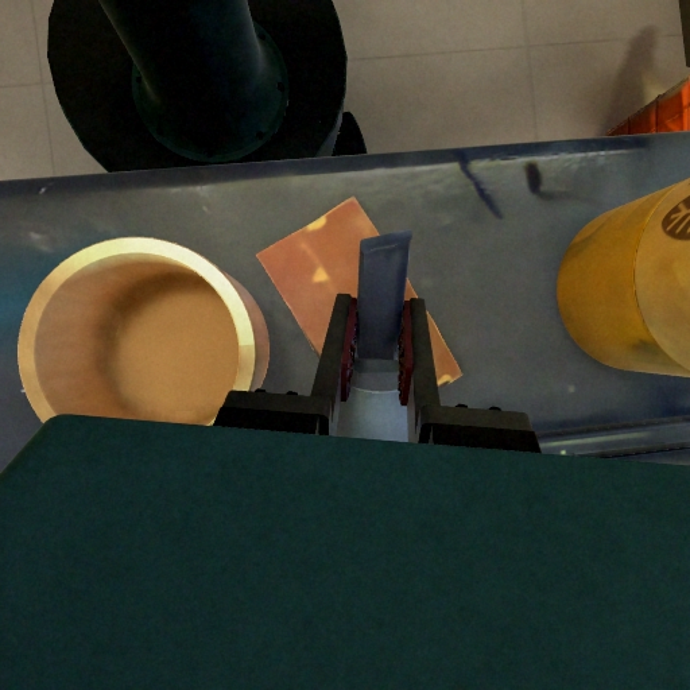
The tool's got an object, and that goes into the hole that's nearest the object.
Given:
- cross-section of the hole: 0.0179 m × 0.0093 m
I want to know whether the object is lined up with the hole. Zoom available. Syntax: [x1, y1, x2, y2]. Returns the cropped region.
[230, 160, 480, 410]
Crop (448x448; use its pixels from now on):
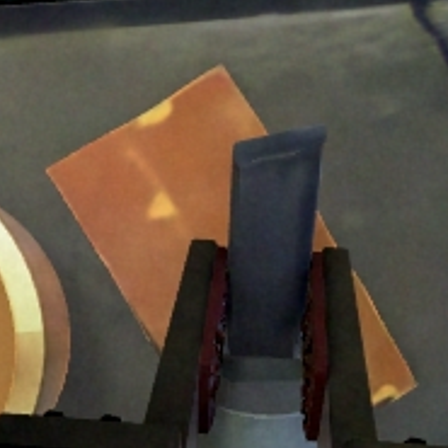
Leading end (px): (261, 350)
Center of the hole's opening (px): (262, 370)
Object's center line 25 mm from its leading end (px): (269, 255)
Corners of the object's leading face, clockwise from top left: (225, 336), (299, 341), (299, 365), (222, 359)
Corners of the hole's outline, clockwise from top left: (219, 359), (300, 358), (306, 381), (223, 381)
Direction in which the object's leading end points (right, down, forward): [-0.02, 0.78, 0.62]
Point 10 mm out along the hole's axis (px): (265, 329)
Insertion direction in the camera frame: [-0.03, 0.88, 0.48]
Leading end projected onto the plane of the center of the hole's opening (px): (260, 362)
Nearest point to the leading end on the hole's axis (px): (263, 357)
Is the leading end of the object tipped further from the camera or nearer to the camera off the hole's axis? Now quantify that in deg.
Further, 9.8°
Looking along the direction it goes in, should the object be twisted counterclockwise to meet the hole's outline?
Yes.
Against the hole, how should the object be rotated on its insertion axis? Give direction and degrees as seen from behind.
Anticlockwise 8.3°
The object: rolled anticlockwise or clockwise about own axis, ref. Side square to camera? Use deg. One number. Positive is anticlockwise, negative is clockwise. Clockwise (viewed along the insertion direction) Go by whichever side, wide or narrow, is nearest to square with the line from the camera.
+0.8
